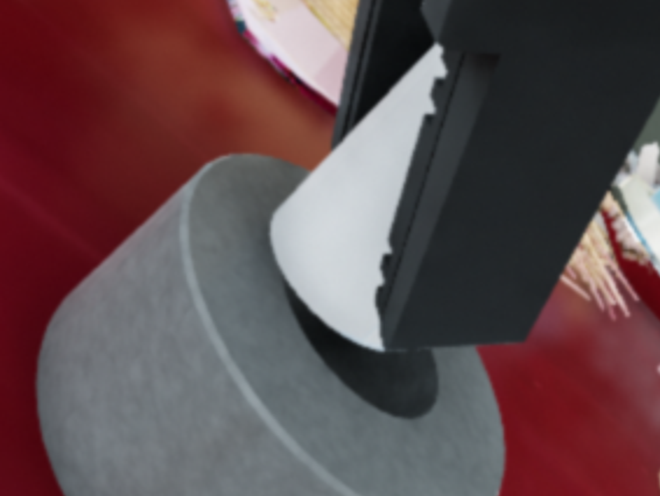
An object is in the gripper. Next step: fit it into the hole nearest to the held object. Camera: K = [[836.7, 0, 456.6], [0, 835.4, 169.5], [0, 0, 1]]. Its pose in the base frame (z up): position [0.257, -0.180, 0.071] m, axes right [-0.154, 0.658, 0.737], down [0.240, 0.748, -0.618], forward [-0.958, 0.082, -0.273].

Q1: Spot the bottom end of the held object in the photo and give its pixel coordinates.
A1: (348, 272)
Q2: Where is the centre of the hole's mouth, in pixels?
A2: (364, 320)
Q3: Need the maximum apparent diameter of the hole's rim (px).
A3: 221
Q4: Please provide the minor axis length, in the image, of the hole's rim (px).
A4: 102
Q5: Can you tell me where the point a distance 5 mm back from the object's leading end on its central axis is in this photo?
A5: (374, 245)
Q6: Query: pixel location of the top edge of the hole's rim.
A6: (294, 234)
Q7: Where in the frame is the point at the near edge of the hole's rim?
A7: (320, 360)
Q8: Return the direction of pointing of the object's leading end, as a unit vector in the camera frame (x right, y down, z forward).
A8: [-0.66, 0.66, 0.34]
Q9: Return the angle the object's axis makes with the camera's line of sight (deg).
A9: 60
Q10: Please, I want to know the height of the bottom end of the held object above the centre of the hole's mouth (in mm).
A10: 1.6
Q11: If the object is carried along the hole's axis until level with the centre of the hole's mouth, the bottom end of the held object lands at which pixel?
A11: (339, 279)
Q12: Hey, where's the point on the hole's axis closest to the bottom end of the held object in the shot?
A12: (373, 312)
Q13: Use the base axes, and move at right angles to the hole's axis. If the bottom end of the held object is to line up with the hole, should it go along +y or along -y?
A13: +y
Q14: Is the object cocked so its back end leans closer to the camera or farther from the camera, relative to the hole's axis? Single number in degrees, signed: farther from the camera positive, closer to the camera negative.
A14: -5
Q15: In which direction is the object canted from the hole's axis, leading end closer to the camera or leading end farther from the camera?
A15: farther
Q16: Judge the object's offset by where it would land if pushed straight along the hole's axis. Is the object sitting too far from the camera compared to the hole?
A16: Yes
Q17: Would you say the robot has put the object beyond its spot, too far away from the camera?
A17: Yes
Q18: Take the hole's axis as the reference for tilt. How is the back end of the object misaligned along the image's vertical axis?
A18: Tilted up
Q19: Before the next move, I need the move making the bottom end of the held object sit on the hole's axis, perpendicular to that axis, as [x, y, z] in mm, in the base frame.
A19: [2.3, 5.4, 0.0]
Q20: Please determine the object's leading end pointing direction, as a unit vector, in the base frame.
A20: [-0.07, 0.09, -0.99]
